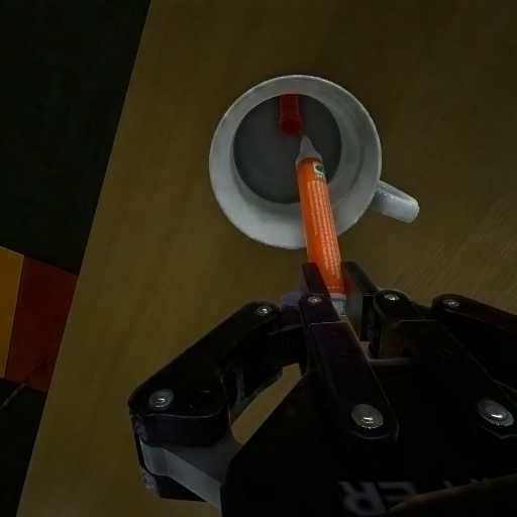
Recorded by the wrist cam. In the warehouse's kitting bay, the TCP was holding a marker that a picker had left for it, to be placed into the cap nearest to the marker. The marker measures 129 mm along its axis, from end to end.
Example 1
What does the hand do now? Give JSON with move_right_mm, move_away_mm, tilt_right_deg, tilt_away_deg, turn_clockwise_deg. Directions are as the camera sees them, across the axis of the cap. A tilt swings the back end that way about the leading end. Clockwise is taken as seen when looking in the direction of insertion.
{"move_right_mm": -8.6, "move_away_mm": -1.5, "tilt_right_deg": -2, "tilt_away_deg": 9, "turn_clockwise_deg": 0}
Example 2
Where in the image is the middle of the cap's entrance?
(290, 126)
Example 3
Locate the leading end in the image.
(304, 136)
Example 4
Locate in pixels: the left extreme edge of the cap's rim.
(281, 128)
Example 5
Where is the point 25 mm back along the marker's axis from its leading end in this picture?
(308, 161)
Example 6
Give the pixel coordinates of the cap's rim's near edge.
(290, 119)
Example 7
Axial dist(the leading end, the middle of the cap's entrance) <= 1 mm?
No
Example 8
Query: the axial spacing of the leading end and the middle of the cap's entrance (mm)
8.6
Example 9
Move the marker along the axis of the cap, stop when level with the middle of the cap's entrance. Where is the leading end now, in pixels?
(303, 126)
